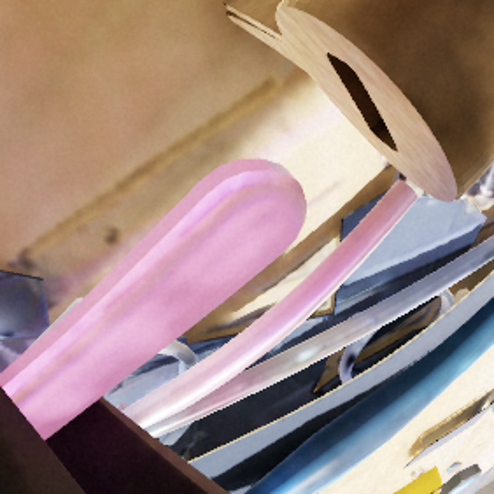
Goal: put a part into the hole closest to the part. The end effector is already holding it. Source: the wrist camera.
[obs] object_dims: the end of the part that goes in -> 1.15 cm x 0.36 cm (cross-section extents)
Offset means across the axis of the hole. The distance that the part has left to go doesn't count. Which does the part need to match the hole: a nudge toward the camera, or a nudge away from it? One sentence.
It needs a nudge away from the camera.
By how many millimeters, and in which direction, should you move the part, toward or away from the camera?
2.9 mm away from the camera
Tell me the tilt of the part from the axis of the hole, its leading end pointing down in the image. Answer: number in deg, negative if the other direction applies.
+1
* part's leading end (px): (295, 177)
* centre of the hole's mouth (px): (365, 105)
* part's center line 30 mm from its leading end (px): (58, 383)
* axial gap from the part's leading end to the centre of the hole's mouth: 0.0094 m
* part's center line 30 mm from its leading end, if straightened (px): (59, 386)
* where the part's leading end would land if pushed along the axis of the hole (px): (373, 102)
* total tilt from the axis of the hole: 1°
